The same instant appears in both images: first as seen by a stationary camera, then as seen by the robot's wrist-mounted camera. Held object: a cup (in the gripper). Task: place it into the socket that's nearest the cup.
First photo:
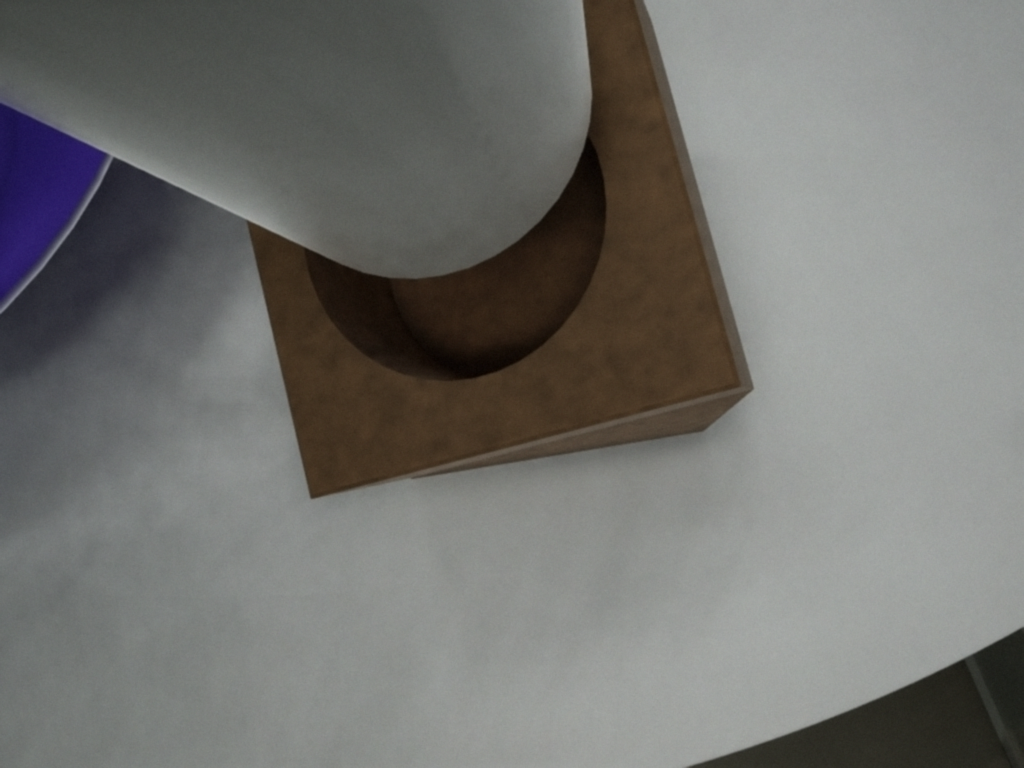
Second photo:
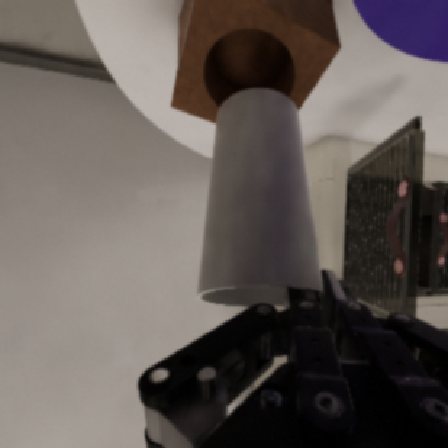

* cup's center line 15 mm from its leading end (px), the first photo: [385, 62]
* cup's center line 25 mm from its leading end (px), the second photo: [258, 156]
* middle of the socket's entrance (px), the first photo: [446, 219]
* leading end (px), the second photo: [258, 122]
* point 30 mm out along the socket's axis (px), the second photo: [248, 112]
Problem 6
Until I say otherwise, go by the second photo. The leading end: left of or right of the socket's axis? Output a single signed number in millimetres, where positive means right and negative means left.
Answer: 5.6
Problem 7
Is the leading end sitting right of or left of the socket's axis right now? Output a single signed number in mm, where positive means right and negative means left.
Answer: 5.6
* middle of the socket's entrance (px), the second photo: [249, 79]
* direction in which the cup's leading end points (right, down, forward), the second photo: [-0.01, -0.96, 0.29]
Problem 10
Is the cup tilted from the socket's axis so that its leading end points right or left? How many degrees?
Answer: 1 degree left
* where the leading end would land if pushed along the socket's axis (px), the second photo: [258, 96]
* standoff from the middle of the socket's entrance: 24.6 mm
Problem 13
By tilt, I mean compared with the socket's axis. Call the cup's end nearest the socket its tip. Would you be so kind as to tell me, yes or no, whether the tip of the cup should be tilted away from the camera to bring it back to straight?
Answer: Yes
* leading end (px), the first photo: [418, 109]
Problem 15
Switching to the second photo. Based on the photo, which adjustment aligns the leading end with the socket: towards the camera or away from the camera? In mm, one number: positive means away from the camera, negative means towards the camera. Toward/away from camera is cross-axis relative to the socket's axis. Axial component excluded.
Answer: -11.4
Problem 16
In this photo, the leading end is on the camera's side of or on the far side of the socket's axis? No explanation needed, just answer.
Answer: far side
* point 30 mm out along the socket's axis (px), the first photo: [370, 180]
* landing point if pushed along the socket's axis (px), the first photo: [474, 151]
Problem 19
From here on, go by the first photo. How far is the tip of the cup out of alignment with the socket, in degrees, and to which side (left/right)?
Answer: 6 degrees, left
